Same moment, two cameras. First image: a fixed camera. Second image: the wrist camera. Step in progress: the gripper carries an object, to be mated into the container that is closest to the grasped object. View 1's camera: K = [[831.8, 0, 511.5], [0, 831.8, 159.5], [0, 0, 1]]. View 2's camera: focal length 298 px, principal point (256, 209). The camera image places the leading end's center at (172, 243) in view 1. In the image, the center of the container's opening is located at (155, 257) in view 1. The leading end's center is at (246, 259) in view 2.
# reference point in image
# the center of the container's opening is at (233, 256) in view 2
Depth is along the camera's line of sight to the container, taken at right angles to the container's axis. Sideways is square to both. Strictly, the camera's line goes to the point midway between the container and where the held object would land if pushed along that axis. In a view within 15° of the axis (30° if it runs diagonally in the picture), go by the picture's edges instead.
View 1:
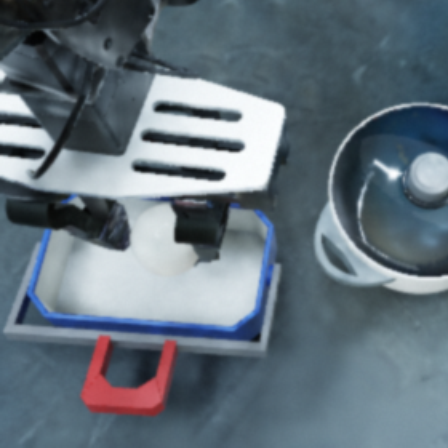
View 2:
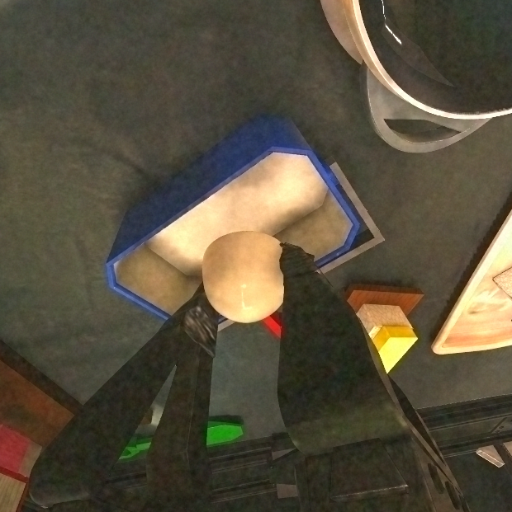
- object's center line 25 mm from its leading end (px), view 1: (158, 228)
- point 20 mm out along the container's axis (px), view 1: (149, 246)
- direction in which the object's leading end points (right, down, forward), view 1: [-0.08, 0.41, 0.91]
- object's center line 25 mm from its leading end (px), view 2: (247, 308)
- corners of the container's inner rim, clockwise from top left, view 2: (97, 275), (295, 137), (363, 238), (194, 332)
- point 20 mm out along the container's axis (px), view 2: (236, 287)
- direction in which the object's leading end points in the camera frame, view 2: [-0.04, -0.64, 0.76]
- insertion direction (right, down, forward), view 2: [-0.13, -0.58, 0.81]
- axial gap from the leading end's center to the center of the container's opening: 13.0 mm
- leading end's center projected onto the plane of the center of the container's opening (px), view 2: (243, 240)
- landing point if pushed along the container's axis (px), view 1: (176, 250)
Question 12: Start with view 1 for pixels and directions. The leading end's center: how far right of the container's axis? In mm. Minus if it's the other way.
11.2
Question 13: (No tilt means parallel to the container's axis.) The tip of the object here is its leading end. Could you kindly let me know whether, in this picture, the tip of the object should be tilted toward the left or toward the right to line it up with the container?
The tip should be tilted toward the left.
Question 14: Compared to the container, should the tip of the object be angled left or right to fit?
Left.
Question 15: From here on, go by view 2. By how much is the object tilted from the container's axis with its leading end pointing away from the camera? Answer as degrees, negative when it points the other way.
-4
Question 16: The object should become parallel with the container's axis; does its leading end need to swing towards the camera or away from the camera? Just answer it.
away
